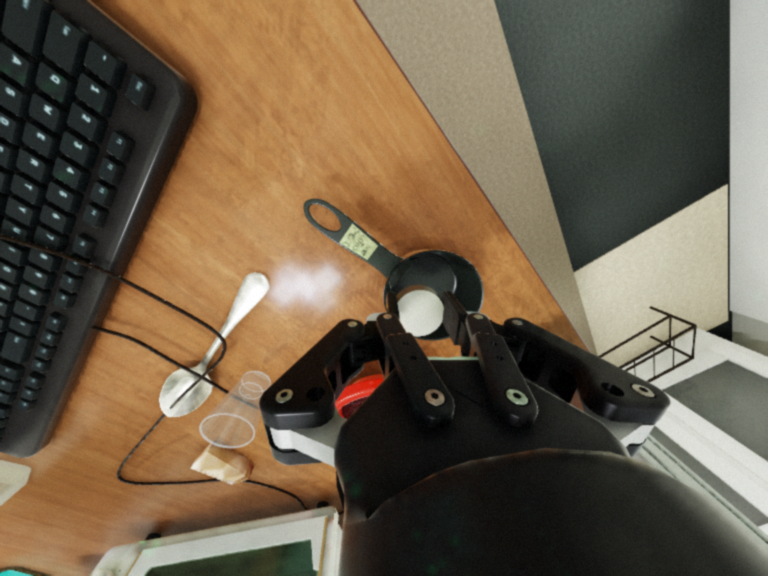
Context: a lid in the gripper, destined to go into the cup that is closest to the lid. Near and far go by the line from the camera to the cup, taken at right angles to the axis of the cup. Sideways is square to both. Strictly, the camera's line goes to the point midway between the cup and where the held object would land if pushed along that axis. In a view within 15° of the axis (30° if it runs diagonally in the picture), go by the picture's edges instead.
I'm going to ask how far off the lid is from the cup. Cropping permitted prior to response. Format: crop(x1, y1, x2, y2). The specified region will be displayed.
crop(270, 130, 500, 360)
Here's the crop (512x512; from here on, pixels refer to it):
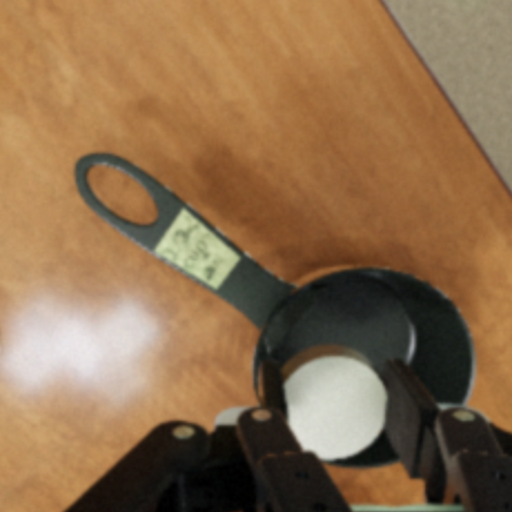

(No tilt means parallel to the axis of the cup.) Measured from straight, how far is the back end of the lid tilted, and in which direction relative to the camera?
7°, toward the camera

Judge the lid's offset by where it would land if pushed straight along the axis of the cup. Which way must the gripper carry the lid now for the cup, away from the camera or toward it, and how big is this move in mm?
Away from the camera, 11.0 mm.

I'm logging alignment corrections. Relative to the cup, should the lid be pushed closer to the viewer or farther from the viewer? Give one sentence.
It should be pushed farther from the viewer.
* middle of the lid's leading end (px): x=327, y=397
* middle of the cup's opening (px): x=366, y=377
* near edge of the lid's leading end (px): x=301, y=351
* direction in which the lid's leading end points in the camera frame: [-0.02, -0.29, 0.96]
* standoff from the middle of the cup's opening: 18.2 mm
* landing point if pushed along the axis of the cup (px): x=317, y=374
